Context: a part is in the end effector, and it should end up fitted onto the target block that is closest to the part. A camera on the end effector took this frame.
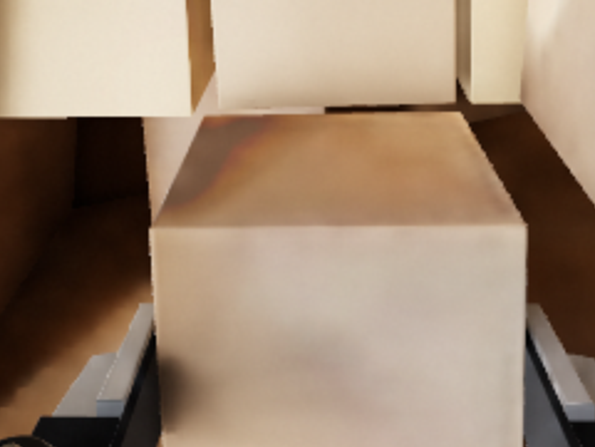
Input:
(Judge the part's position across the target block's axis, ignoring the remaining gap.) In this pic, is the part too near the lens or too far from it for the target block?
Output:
Too near

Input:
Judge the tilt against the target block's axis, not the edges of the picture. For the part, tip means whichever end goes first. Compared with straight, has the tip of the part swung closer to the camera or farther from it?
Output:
farther

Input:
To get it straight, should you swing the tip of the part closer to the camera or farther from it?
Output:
closer

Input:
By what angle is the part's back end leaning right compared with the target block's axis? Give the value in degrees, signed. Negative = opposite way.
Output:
0.5

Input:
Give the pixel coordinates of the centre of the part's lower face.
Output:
(333, 227)

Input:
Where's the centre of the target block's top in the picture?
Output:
(234, 145)

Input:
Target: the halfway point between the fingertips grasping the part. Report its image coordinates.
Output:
(337, 334)

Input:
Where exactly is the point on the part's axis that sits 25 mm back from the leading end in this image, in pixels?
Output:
(335, 287)

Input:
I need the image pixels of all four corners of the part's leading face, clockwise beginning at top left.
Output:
(202, 114), (461, 110), (459, 337), (213, 337)

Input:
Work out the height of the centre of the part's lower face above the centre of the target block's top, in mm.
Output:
50 mm

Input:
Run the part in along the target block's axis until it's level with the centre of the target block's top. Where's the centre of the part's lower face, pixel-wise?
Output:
(333, 141)
